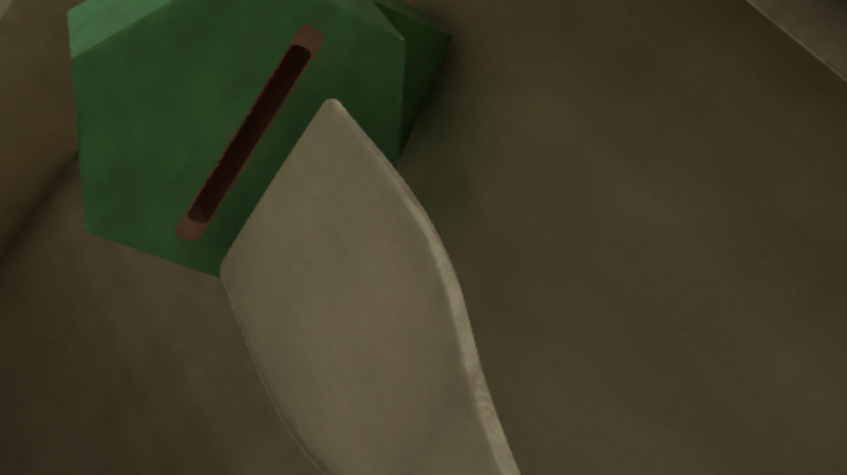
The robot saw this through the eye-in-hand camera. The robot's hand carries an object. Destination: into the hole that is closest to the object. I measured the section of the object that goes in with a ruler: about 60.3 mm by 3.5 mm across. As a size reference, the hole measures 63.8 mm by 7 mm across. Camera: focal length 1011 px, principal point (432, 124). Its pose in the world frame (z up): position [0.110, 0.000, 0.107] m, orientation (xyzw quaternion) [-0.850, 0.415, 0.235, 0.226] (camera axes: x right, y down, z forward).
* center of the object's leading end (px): (273, 183)
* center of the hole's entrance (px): (248, 136)
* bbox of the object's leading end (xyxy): [218, 99, 330, 263]
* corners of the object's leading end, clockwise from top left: (321, 99), (330, 102), (228, 263), (218, 261)
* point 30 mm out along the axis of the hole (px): (267, 186)
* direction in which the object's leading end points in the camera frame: [-0.43, -0.49, 0.76]
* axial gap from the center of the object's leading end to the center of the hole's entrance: 30 mm
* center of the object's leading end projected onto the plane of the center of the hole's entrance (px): (253, 133)
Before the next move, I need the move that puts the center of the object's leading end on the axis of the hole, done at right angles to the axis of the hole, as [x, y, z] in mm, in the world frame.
[-1.6, 0.3, 0.8]
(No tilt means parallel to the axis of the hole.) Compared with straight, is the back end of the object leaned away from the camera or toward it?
Away from the camera
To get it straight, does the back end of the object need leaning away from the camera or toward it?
Toward the camera
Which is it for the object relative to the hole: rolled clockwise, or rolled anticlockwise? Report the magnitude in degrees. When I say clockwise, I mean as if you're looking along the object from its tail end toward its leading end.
0.1 degrees clockwise
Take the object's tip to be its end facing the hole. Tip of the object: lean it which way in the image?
Right
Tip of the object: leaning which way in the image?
Left
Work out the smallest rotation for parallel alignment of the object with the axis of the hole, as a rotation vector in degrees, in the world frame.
[-8, 0, 0]
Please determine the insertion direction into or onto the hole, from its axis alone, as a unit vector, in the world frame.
[0.00, 0.92, -0.38]
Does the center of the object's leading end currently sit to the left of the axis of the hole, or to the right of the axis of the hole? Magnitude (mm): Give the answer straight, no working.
2 mm right
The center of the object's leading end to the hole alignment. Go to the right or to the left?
left
